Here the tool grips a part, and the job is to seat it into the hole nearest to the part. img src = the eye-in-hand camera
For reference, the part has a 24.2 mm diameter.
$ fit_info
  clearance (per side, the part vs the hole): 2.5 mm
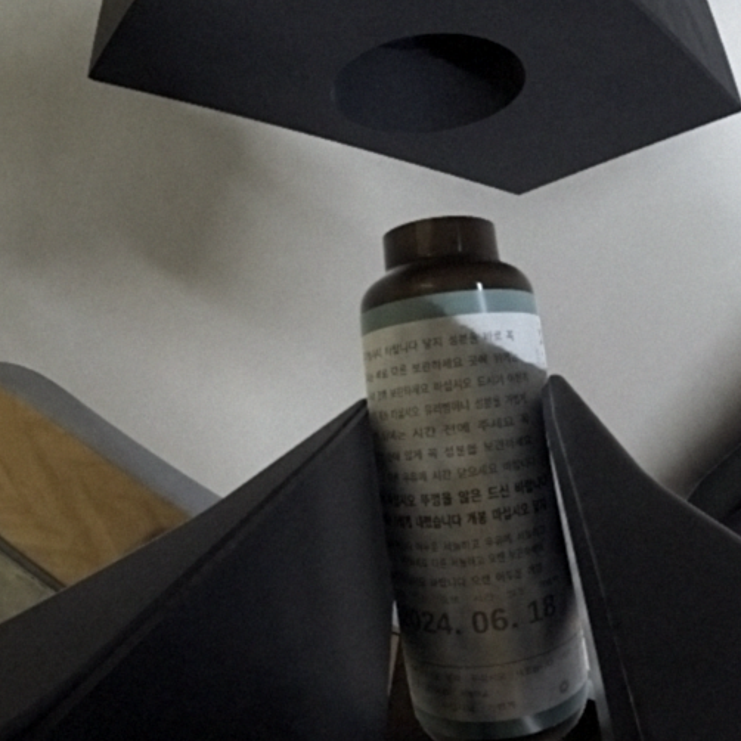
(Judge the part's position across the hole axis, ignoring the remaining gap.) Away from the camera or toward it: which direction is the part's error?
Away from the camera.
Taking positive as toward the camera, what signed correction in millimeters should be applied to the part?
+2 mm
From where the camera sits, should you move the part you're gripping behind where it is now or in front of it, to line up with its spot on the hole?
In front
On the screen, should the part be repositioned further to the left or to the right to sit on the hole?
It should be repositioned further to the right.
